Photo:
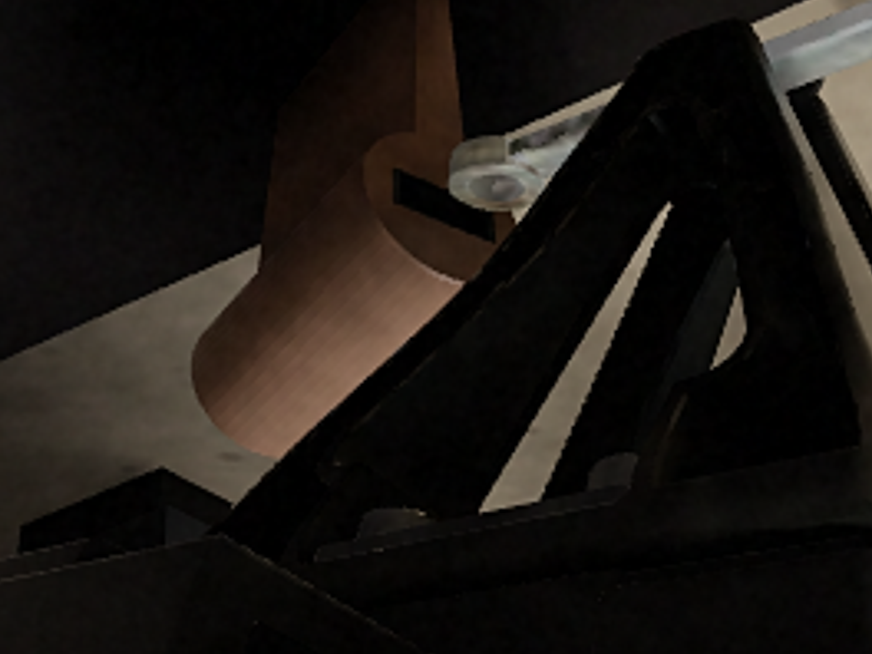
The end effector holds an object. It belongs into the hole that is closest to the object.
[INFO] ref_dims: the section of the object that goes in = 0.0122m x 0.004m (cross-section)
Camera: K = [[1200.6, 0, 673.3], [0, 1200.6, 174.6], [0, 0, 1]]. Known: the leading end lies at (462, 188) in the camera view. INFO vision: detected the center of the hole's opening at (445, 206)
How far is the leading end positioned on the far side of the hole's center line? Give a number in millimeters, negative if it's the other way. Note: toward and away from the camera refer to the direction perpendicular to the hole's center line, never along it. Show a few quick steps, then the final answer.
Leading end at (462, 188), hole at (445, 206)
Gap along the axis ≈ 4.0 mm
Pushed straight in, it lands at (444, 205)
Its miss has a component of 0.1 px further from the camera
Scale that way ≈ 4.52 px/mm
Offset = 0.1 / 4.52 = 0.0 mm
Final answer: 0.0

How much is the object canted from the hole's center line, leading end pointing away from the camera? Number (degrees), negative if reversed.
5

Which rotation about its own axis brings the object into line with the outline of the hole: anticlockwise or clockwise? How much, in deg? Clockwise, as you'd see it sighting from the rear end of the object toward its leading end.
Clockwise, 4°

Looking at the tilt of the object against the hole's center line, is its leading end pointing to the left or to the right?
Left

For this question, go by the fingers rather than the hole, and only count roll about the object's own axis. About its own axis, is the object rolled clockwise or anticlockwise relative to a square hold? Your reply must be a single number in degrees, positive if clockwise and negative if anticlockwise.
-14
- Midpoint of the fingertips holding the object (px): (737, 79)
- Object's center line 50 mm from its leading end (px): (794, 62)
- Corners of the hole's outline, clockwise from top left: (400, 171), (486, 208), (488, 239), (400, 203)
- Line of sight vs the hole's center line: 53°
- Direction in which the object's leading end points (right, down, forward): [-0.83, 0.29, 0.48]
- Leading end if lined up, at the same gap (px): (462, 188)
